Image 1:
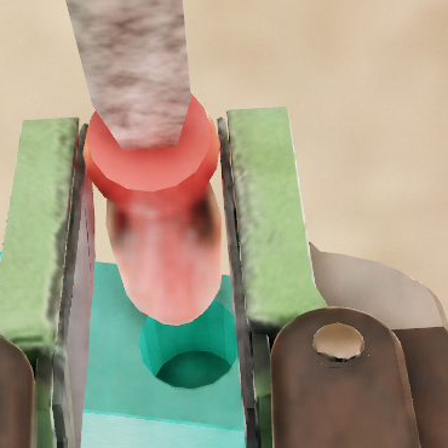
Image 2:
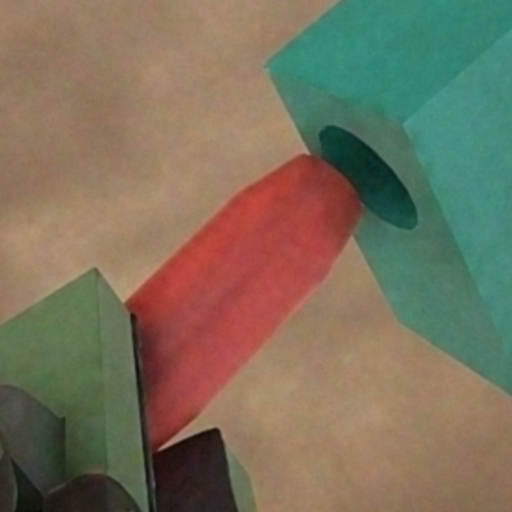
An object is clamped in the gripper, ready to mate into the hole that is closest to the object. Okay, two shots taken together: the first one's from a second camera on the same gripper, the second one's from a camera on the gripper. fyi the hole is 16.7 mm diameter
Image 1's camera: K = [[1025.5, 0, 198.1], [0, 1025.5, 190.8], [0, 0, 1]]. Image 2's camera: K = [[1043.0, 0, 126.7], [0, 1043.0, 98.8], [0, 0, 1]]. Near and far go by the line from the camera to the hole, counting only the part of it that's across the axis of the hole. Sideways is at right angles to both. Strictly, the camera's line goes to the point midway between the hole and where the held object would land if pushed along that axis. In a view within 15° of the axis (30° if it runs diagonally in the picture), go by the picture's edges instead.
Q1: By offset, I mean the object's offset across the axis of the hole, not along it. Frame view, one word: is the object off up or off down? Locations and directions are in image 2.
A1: up

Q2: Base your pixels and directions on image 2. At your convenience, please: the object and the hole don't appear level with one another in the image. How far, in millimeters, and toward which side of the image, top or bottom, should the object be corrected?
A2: Toward the bottom, 2.4 mm

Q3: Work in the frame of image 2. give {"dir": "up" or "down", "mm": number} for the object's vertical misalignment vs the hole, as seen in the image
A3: {"dir": "up", "mm": 2.4}

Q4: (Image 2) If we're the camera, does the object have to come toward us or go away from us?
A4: toward us

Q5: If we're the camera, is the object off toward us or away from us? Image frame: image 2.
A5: away from us

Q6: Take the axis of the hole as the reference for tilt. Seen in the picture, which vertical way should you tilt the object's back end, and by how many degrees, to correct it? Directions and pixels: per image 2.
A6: Up, 4°

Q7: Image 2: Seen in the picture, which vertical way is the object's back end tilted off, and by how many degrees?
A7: Down, 4°

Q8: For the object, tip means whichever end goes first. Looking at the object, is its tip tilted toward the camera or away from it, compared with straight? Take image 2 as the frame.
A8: away

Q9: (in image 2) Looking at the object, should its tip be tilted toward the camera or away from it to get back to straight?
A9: toward
